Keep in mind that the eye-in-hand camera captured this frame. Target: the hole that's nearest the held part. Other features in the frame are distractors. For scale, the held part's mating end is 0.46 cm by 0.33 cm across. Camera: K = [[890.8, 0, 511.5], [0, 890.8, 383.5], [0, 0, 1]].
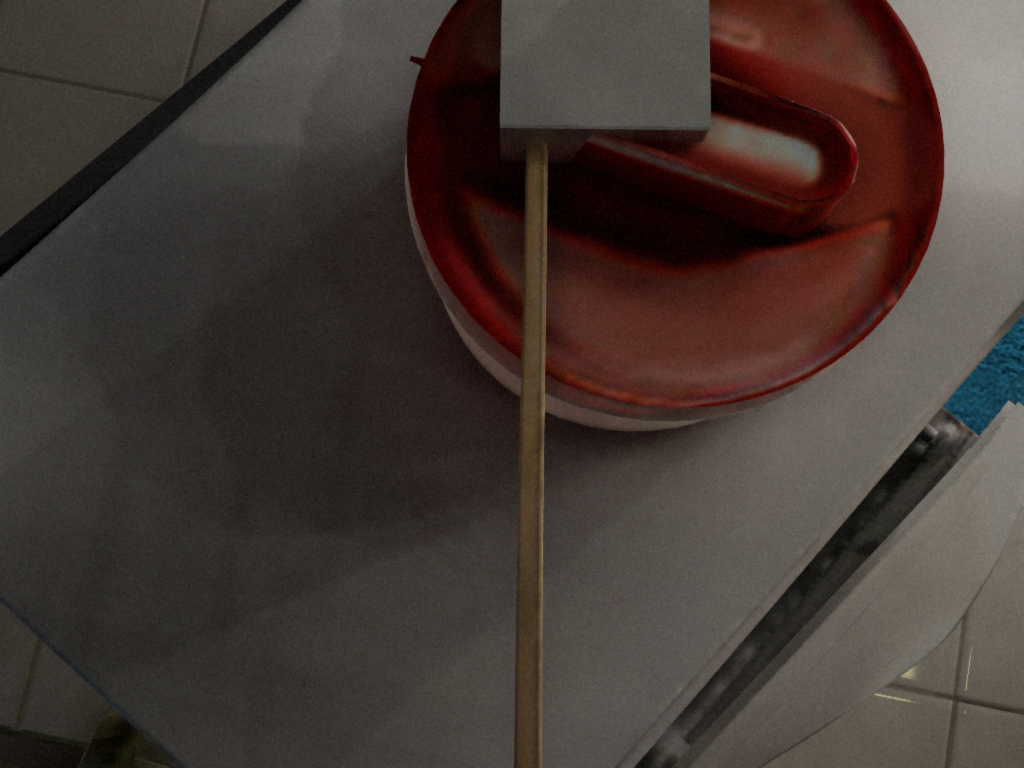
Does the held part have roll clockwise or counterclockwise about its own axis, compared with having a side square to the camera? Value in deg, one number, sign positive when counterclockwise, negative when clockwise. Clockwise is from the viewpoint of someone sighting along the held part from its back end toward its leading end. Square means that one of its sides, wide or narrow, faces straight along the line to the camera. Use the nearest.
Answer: 6.1

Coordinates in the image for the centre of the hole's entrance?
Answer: (535, 153)

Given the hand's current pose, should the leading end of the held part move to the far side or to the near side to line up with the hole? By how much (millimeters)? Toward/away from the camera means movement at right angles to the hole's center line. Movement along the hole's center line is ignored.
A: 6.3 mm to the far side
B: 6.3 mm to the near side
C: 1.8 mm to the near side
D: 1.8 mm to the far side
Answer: A

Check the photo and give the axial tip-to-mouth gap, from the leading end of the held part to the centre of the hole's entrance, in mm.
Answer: 1.2 mm

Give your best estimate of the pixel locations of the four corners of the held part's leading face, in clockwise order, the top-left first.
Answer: (525, 144), (546, 143), (547, 151), (527, 152)

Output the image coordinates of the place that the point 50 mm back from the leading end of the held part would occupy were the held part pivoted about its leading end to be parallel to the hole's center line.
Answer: (534, 380)

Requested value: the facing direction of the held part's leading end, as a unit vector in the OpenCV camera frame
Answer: [0.02, -0.96, 0.26]

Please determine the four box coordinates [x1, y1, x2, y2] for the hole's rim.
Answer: [521, 149, 548, 158]

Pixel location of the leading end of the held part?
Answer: (536, 147)

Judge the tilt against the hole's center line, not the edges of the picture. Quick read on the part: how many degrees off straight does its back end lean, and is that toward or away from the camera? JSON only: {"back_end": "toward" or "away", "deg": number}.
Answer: {"back_end": "toward", "deg": 7.6}

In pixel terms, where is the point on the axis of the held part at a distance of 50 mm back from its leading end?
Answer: (534, 373)

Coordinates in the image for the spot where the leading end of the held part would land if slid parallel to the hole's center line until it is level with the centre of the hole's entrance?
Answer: (536, 142)
